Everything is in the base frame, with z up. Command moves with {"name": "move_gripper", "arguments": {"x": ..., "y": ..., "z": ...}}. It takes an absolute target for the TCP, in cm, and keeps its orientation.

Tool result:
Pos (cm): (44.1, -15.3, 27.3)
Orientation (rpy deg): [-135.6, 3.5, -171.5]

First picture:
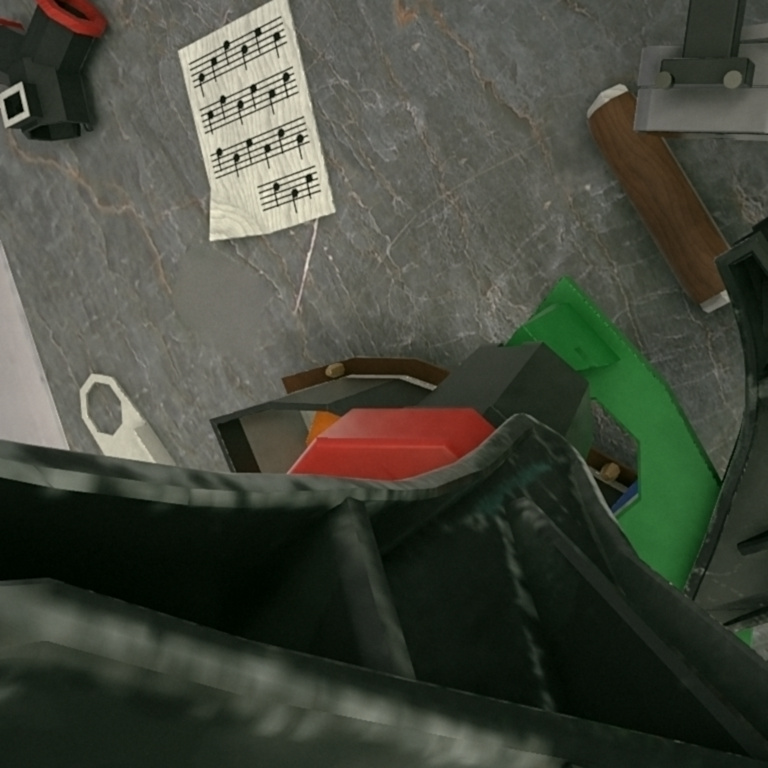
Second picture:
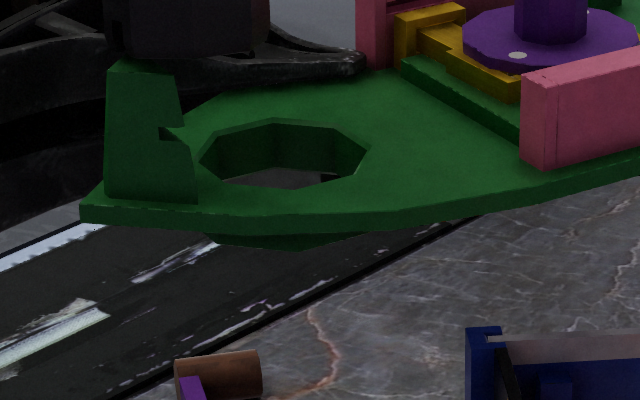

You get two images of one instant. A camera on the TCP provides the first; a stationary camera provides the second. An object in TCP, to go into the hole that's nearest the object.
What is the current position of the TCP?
(44.1, -15.3, 27.3)
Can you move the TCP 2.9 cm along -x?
{"name": "move_gripper", "arguments": {"x": 41.2, "y": -15.3, "z": 27.3}}
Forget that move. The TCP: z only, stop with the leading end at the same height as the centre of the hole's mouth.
{"name": "move_gripper", "arguments": {"x": 44.1, "y": -15.3, "z": 23.4}}
